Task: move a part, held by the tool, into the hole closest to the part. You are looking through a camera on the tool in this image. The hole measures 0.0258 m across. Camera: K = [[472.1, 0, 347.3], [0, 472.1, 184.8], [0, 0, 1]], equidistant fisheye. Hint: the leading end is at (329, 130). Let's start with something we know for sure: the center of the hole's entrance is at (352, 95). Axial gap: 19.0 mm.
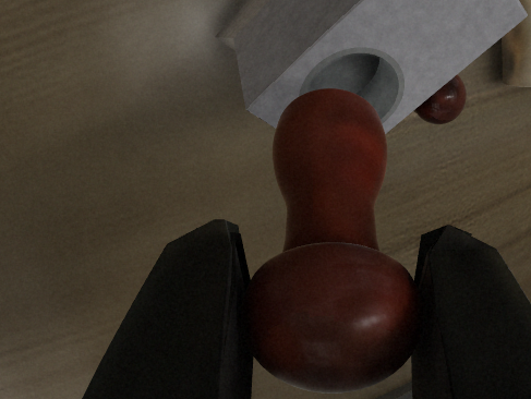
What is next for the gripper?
Swing the part's back end 12° to the right and 7° away from the viewer, pivoting on its leading end. Shift the part 8.6 mm to the right and 8.7 mm away from the viewer. Then slide it straight in.
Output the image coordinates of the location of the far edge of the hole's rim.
(366, 128)
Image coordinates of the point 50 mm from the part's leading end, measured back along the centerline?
(332, 335)
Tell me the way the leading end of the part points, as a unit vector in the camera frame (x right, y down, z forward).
[-0.03, -0.69, 0.72]
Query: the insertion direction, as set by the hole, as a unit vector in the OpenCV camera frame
[-0.27, -0.70, 0.66]
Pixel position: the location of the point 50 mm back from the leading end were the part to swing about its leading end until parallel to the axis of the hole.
(407, 332)
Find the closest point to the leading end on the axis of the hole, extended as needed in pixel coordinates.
(375, 141)
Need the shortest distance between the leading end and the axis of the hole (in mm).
12.2 mm
